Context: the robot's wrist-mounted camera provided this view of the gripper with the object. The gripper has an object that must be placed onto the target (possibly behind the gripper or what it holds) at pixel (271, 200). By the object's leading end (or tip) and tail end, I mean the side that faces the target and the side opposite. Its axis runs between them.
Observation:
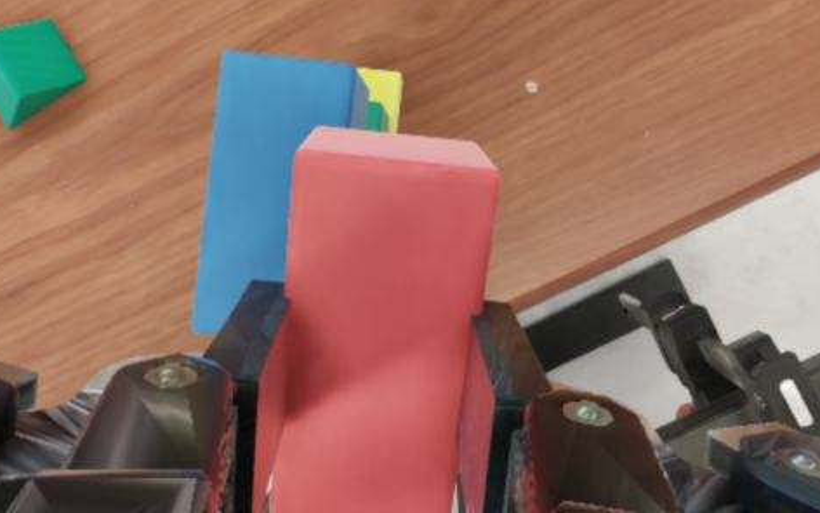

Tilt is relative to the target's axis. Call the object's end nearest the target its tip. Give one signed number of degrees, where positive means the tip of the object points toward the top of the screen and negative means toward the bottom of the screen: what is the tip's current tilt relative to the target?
14
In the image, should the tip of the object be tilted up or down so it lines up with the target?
down
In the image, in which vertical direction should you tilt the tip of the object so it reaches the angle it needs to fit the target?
Down
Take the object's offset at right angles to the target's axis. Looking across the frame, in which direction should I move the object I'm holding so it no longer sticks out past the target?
To the left.
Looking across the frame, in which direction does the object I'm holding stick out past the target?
To the right.
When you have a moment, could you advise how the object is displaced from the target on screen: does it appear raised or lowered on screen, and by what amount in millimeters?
Lowered, 17.3 mm
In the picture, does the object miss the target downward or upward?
It misses downward in the picture.
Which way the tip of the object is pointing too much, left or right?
It points too much to the left.
